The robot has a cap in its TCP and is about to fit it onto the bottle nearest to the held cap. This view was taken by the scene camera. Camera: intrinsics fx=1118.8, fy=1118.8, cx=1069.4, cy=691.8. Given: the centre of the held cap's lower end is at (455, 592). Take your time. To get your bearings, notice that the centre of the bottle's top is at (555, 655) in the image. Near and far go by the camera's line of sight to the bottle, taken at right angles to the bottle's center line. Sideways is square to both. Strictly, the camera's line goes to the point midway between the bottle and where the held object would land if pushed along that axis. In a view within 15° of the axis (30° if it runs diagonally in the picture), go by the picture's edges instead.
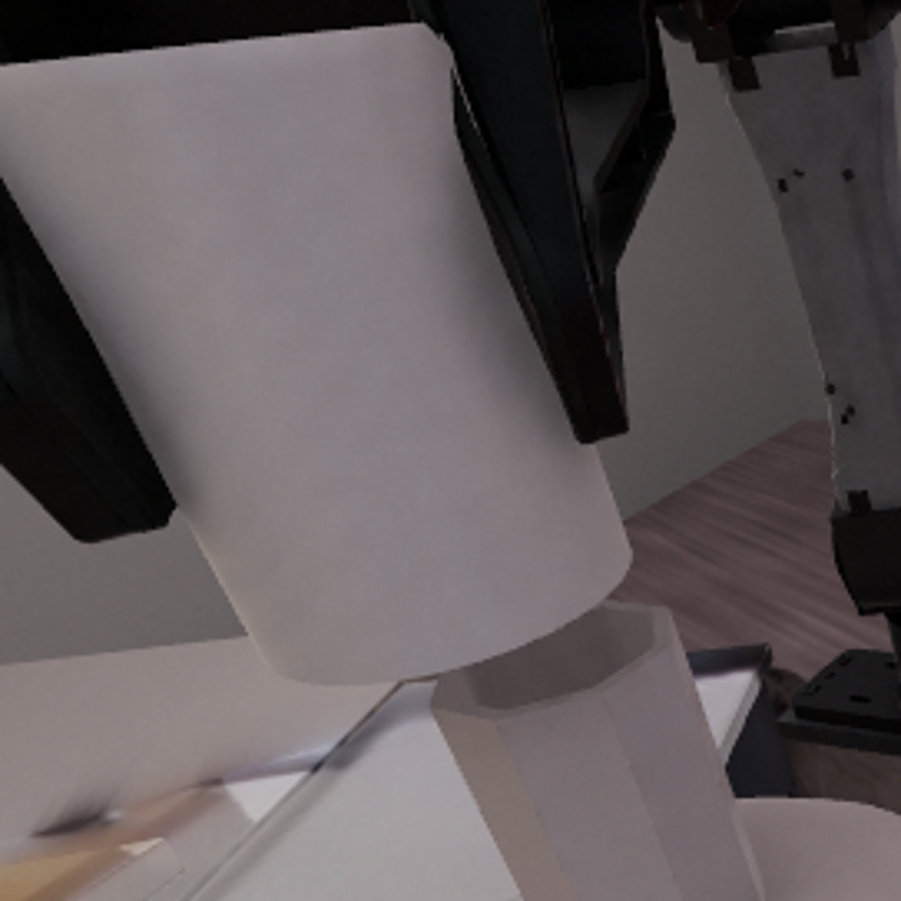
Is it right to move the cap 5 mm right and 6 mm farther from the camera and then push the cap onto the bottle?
Not yet. Tilt the cap's rear end 3° farther from the camera, pivoting on its leading end. Then make that move, and push it straight on.
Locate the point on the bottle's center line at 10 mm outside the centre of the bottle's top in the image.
(511, 548)
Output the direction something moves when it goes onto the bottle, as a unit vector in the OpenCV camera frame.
[0.12, 0.85, 0.51]
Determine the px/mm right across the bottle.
12.6
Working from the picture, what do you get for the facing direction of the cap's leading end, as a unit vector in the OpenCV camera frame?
[0.09, 0.84, 0.54]
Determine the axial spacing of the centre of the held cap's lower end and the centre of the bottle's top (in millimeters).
10
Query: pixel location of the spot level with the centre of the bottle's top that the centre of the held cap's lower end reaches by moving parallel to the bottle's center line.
(504, 701)
